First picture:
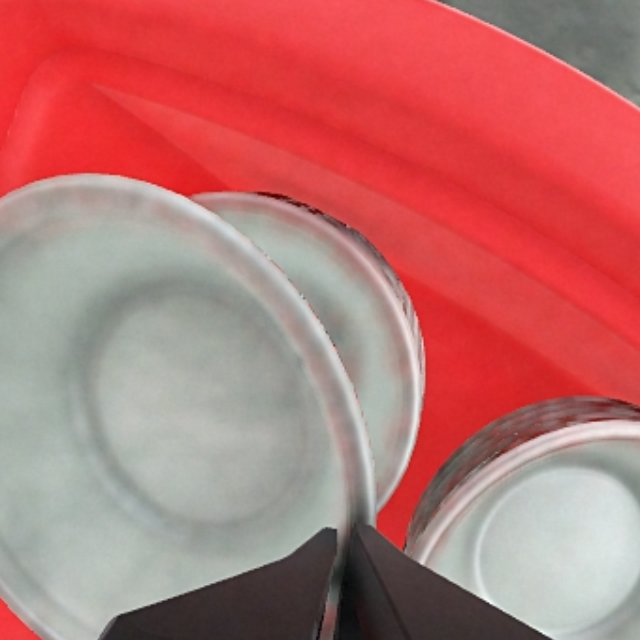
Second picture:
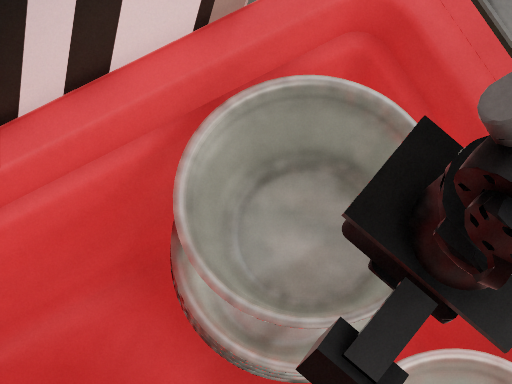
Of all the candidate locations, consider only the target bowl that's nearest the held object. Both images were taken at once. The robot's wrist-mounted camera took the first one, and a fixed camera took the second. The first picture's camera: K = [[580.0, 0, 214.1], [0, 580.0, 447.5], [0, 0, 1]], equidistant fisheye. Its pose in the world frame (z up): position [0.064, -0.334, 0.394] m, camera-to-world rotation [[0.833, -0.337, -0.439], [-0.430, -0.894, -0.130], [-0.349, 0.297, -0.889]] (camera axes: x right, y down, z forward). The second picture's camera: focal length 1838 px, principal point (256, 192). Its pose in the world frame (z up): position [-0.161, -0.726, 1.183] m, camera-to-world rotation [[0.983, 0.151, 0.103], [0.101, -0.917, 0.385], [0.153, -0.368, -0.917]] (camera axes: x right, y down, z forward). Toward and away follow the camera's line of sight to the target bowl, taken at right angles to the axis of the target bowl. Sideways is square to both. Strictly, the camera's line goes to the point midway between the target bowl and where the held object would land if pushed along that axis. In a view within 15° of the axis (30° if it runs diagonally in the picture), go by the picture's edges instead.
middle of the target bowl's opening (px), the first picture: (217, 395)
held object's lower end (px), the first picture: (191, 413)
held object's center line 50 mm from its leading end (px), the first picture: (94, 471)
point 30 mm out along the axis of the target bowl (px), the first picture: (185, 415)
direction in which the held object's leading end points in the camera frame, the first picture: [0.47, -0.35, 0.81]
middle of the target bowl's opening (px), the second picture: (297, 250)
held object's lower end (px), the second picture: (307, 234)
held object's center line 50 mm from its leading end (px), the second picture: (310, 200)
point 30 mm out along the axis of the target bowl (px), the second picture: (306, 232)
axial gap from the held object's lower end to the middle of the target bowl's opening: 27.6 mm
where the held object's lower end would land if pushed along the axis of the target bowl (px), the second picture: (299, 251)
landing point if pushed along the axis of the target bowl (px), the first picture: (220, 395)
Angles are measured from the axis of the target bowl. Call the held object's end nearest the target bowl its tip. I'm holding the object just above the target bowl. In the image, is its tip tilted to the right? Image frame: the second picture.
Yes
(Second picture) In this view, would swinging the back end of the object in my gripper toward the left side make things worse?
Yes
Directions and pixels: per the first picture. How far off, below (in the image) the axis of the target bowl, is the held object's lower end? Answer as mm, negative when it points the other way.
-0.3
